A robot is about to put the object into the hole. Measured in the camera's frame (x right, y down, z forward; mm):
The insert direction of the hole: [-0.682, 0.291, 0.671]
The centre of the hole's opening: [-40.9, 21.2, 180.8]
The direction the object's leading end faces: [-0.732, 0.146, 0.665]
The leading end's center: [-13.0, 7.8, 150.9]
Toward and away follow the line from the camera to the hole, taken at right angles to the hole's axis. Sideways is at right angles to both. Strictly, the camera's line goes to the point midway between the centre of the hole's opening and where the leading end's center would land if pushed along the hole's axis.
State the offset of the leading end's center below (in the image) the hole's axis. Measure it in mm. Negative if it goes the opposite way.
-1

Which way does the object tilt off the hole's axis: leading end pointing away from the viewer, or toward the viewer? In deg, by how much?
0.0°

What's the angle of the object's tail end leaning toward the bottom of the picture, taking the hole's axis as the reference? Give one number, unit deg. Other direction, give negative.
8.8

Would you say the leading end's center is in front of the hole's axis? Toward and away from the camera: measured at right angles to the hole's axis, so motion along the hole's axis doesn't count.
yes
